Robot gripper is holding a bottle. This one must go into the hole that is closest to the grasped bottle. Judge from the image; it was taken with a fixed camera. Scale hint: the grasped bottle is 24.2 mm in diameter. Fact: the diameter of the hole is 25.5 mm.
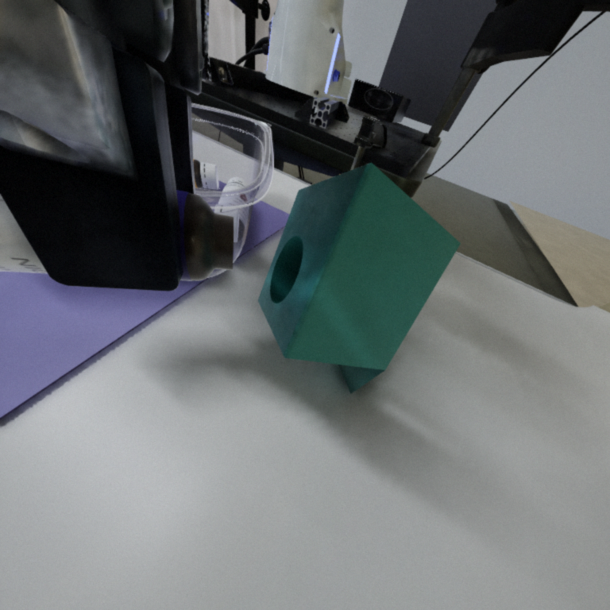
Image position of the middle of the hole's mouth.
[284, 269]
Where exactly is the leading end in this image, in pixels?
[232, 244]
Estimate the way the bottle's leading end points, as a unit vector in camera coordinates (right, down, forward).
[0.93, 0.01, 0.37]
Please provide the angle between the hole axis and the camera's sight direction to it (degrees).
70°
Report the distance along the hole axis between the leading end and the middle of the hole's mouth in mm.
19.1 mm
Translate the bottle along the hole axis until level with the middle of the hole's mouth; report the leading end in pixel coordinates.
[286, 265]
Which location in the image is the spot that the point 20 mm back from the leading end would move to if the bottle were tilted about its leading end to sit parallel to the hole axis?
[155, 214]
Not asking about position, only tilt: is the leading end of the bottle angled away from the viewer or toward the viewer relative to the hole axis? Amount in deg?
Toward, 4°
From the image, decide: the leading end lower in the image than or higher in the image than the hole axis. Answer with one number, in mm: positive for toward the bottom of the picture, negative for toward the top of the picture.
-1.8
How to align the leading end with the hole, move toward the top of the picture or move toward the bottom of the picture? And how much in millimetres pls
Down, 1.8 mm
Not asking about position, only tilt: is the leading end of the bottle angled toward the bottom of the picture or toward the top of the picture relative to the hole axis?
Up
